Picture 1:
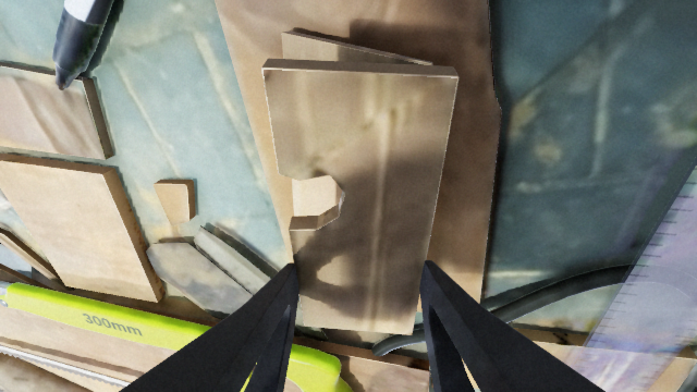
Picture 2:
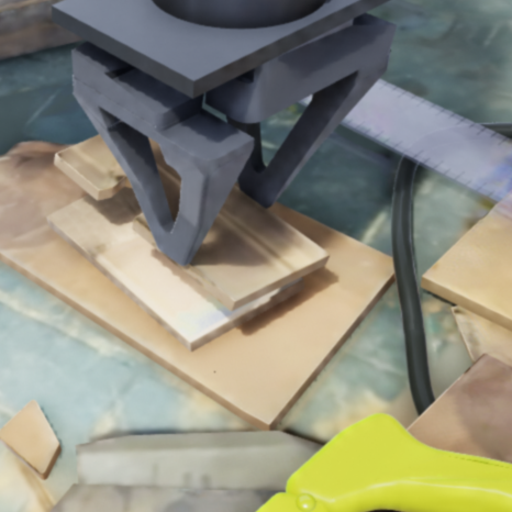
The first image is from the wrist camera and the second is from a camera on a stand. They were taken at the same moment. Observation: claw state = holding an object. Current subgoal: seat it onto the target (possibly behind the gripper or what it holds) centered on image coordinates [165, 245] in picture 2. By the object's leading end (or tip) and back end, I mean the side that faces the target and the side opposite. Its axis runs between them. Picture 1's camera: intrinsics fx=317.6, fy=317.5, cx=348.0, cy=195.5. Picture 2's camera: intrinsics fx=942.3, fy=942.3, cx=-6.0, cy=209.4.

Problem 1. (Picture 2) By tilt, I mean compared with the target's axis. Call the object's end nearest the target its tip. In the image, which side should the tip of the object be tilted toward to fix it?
Right
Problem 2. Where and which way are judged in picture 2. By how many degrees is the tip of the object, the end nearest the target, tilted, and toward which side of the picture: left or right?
11° to the left
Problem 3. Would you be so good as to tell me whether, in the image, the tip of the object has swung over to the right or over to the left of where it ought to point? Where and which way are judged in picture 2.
It has swung 11° over to the left.
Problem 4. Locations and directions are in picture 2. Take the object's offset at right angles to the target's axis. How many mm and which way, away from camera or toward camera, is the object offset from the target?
1.0 mm toward the camera.
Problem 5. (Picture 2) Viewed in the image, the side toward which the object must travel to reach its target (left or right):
Left
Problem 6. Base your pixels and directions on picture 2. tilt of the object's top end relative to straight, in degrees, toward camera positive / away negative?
-3°
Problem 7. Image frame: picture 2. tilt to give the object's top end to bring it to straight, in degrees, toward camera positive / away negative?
+3°
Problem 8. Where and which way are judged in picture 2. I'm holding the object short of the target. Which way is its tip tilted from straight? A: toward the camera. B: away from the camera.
A
